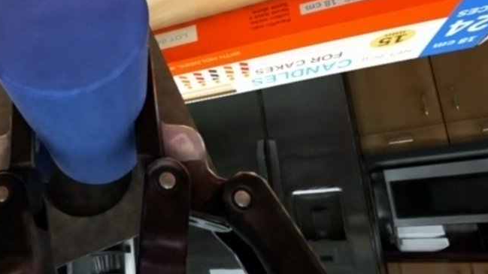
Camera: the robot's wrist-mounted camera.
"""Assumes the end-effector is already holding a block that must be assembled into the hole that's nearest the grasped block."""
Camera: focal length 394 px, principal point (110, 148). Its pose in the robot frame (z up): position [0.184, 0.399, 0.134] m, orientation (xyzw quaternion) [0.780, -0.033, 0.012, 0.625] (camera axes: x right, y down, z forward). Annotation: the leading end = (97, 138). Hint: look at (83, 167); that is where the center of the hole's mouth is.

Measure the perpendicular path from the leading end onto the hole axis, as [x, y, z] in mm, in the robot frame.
[-6.6, 0.0, 9.9]

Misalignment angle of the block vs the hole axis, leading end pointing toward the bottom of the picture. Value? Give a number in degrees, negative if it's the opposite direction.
+6.1

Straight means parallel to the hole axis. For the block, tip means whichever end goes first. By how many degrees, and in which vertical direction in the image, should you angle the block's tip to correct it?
6.1° up

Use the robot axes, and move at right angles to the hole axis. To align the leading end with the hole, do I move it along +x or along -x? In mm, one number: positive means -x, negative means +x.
+6.6

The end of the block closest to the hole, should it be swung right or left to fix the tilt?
It should be swung left.

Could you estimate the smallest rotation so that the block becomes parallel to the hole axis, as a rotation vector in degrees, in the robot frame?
[6, 0, -1]

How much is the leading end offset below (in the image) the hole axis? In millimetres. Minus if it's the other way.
-10.3

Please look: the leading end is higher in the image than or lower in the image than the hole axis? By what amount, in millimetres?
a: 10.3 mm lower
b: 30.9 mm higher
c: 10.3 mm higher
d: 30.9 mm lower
c

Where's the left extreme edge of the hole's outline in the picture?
(34, 167)

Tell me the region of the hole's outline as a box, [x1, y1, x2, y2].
[35, 120, 132, 216]

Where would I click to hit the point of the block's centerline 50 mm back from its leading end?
(79, 77)

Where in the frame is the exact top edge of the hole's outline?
(84, 120)

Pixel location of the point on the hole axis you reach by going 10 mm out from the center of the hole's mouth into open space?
(80, 163)

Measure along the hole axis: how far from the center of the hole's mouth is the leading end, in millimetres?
Can't tell exactly from nearly end-on: roughly 1 to 19 mm. A side view would settle it.

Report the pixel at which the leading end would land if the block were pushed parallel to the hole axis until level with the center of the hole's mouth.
(98, 143)

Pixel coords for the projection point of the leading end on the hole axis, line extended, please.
(81, 164)

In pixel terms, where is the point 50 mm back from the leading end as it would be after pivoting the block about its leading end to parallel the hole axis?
(84, 94)

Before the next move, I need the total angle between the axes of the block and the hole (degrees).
6.3°
